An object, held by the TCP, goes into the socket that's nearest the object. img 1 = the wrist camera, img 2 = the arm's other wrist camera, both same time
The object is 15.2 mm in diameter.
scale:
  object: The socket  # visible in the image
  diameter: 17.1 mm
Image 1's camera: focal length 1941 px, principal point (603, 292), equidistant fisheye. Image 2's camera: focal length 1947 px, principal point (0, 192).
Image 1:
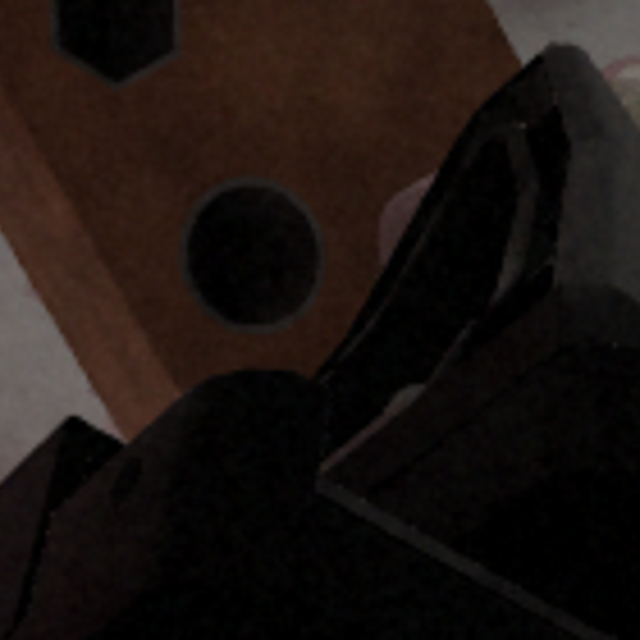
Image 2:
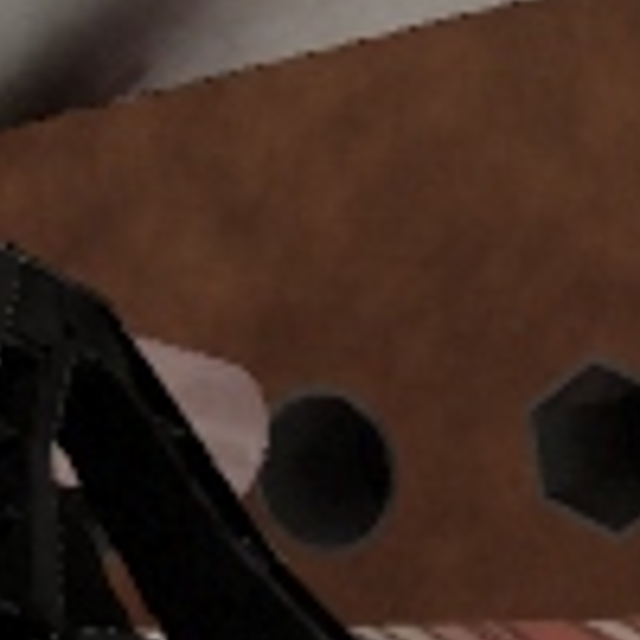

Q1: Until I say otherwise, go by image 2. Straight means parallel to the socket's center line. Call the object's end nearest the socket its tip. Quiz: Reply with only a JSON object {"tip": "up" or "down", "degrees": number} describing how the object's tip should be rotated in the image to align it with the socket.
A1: {"tip": "up", "degrees": 15}
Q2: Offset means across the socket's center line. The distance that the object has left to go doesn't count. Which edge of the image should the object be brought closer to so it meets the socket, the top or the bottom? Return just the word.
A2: bottom
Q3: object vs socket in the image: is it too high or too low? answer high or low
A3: high
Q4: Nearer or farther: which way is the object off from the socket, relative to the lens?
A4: Nearer
